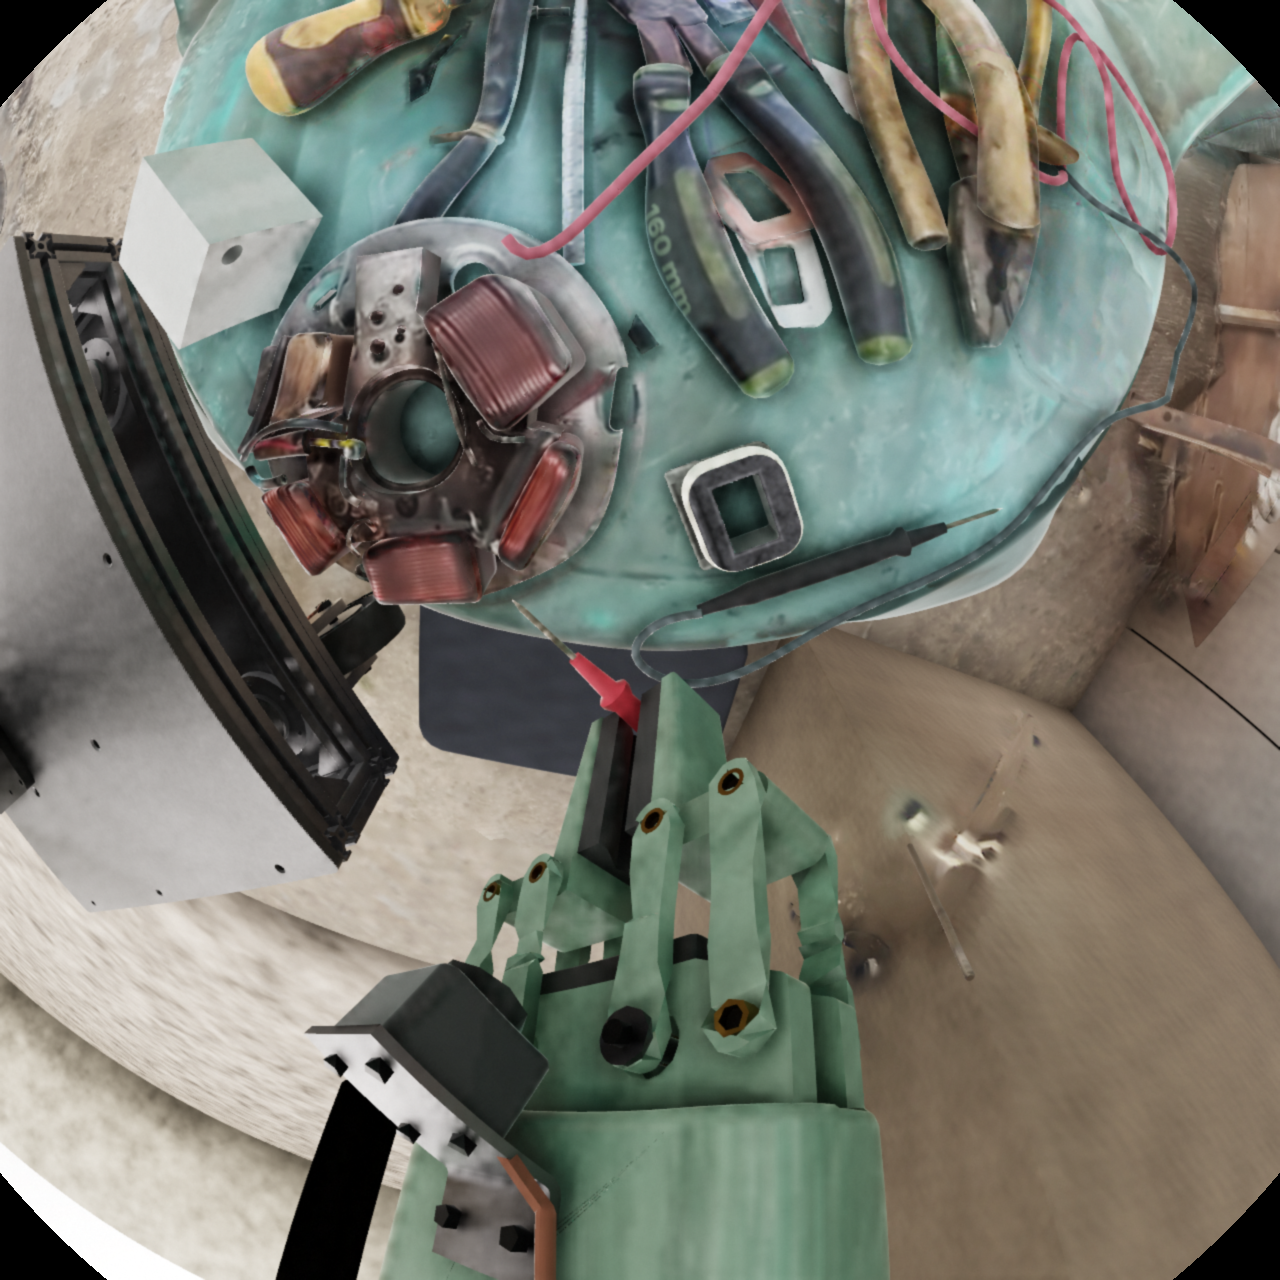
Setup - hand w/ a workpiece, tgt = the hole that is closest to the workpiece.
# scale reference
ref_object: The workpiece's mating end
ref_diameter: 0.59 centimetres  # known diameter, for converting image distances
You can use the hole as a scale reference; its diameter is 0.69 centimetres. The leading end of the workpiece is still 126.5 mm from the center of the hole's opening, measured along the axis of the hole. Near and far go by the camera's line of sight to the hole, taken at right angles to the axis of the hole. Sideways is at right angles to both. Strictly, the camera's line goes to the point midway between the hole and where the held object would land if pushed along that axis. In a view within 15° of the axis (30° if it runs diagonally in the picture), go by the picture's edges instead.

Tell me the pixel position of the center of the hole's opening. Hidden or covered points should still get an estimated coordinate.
[232, 254]
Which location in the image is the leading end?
[510, 598]
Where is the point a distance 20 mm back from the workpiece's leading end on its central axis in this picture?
[564, 648]
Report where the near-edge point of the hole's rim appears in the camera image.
[228, 249]
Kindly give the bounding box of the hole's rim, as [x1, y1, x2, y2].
[221, 245, 242, 264]
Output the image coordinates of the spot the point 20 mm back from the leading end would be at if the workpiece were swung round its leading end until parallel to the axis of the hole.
[559, 652]
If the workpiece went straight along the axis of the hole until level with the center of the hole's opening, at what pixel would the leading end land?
[232, 271]
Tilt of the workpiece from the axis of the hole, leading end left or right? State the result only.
Left
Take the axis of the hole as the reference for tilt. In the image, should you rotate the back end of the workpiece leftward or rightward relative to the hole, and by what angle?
Leftward, 5°
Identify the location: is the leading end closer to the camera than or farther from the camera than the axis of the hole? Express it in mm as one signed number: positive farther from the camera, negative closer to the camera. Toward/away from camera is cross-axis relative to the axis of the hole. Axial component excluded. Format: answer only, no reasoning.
7
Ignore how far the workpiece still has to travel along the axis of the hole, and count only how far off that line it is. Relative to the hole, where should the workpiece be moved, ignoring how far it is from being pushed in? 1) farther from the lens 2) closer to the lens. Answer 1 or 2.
2
